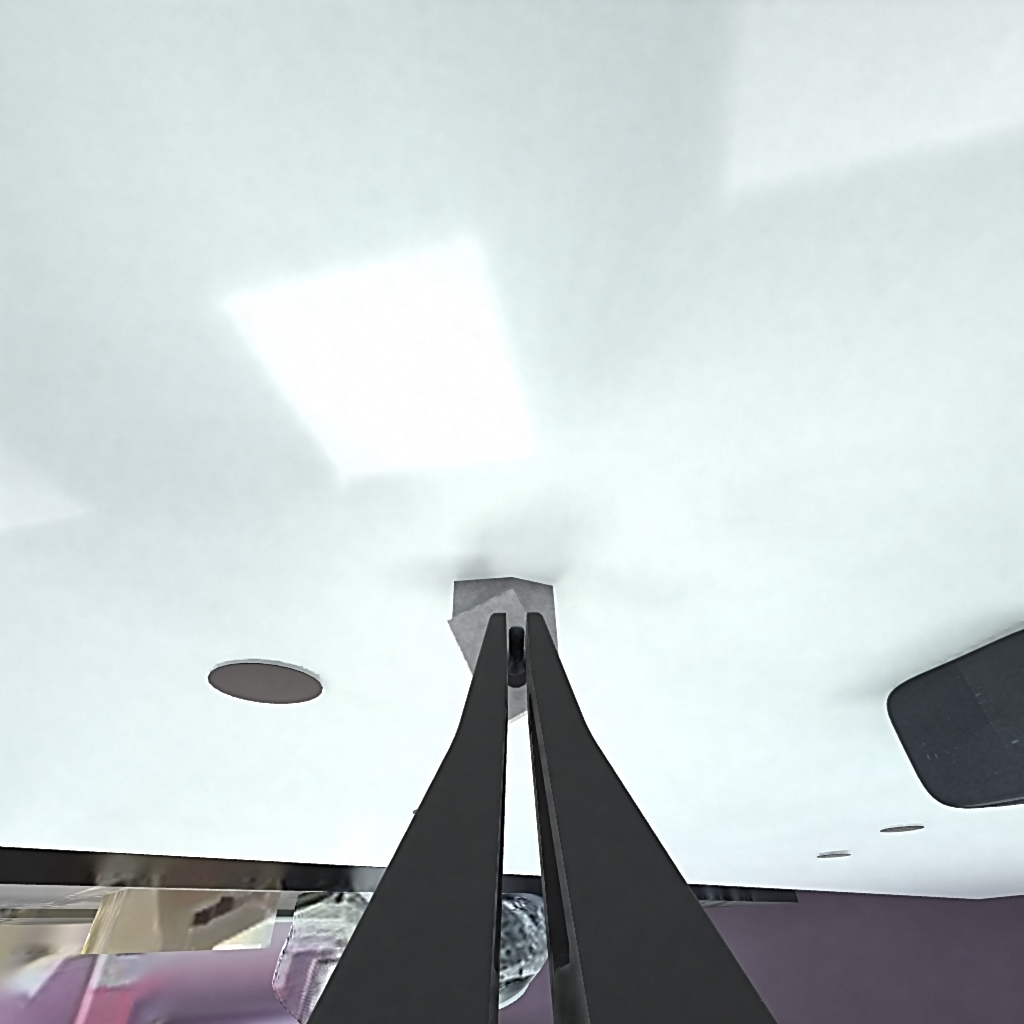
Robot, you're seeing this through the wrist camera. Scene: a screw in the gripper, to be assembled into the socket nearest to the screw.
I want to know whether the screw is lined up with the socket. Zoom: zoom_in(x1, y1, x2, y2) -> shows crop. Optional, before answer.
zoom_in(450, 600, 570, 720)
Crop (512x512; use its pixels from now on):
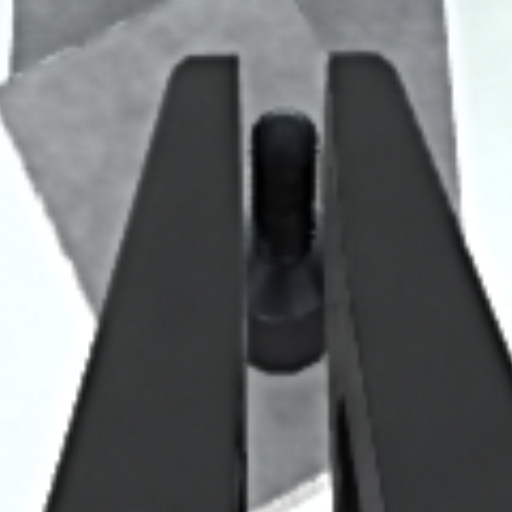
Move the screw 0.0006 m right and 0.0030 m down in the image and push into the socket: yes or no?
No. That move goes the wrong way. Swing the screw's tail end 11.0° down in the image, pivoting on its leading end. Move the screw 0.0006 m right and 0.0030 m up in the image. Then push it straight in.
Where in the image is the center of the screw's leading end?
[281, 261]
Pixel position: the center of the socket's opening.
[280, 312]
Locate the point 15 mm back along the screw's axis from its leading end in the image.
[283, 150]
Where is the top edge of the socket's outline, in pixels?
[280, 250]
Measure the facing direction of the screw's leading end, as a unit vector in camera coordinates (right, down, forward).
[0.00, 0.61, 0.79]
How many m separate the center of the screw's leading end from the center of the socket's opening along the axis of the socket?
Can't tell exactly when looking along the axis: about 0.0280 to 0.0460 m. A look from the side would help.
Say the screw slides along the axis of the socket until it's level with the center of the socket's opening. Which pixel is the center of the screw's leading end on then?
[272, 355]
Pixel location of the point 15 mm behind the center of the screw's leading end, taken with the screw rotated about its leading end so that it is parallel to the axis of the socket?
[286, 204]
